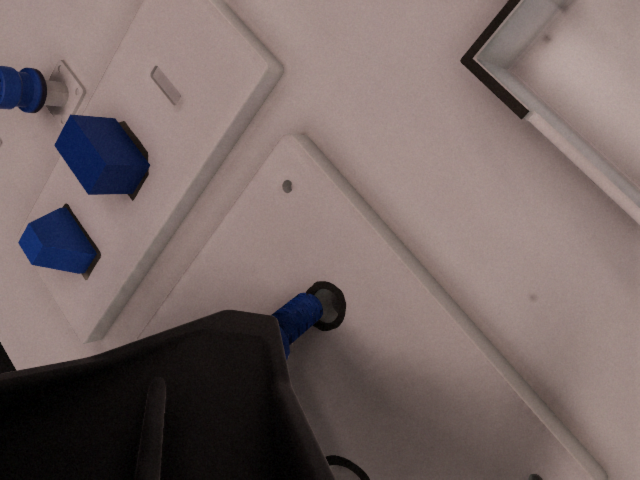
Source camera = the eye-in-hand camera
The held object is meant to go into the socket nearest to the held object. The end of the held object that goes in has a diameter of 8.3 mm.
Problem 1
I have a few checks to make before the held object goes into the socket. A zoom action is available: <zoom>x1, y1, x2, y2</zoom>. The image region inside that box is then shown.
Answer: <zoom>250, 270, 360, 380</zoom>
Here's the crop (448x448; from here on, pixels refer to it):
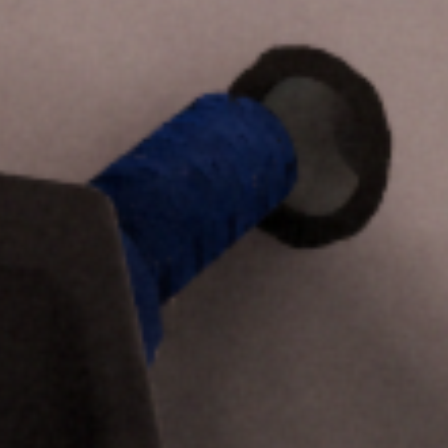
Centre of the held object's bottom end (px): (238, 151)
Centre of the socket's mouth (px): (303, 147)
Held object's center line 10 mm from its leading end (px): (156, 218)
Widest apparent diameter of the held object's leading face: 134 px
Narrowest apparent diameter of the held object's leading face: 105 px
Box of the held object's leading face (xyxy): [180, 89, 297, 212]
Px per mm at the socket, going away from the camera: 13.2
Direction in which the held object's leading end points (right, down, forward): [0.47, -0.31, 0.83]
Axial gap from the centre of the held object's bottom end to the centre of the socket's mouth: 2 mm
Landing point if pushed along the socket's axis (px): (259, 145)
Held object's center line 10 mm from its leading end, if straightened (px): (140, 178)
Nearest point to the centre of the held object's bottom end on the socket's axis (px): (282, 153)
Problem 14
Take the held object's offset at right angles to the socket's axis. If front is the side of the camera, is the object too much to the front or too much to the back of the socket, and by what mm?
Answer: Too much to the back, 3 mm.
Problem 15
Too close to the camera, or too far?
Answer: Too far.
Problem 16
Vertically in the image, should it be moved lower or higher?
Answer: Lower
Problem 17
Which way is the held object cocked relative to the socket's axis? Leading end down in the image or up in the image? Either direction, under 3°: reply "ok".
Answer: Up
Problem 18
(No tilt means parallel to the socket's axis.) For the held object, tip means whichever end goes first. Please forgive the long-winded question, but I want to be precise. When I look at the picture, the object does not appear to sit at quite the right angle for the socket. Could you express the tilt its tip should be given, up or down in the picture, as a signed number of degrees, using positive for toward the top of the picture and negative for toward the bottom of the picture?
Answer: -14.6°
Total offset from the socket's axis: 3 mm
